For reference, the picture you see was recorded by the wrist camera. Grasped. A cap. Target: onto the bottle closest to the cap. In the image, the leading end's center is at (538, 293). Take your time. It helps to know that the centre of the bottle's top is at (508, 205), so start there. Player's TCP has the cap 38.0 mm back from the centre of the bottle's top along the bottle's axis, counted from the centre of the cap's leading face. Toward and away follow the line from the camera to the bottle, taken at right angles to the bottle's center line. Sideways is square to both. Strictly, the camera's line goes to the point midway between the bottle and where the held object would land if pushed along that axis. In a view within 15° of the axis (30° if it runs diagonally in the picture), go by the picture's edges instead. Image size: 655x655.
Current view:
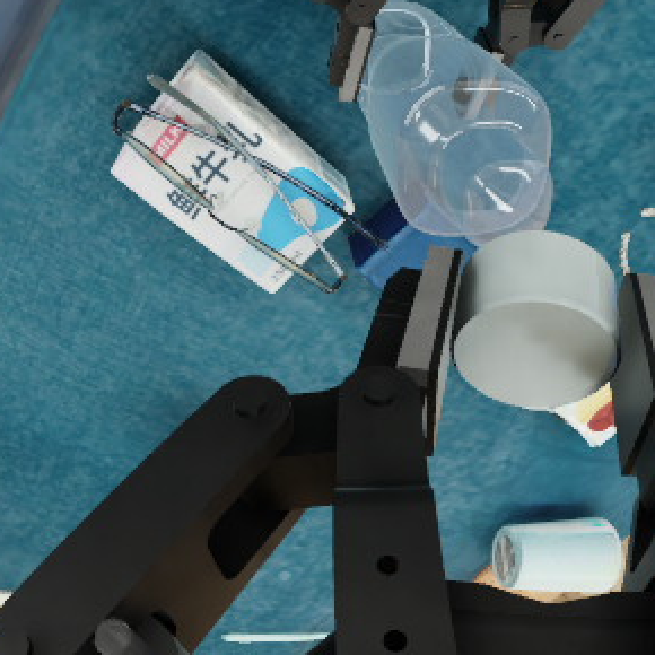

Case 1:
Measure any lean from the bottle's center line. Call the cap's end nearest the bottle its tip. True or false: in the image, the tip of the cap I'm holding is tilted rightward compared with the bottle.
True
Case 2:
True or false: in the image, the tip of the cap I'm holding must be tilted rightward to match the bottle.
False
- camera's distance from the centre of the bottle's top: 16.5 cm
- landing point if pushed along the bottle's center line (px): (482, 212)
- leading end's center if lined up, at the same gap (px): (568, 283)
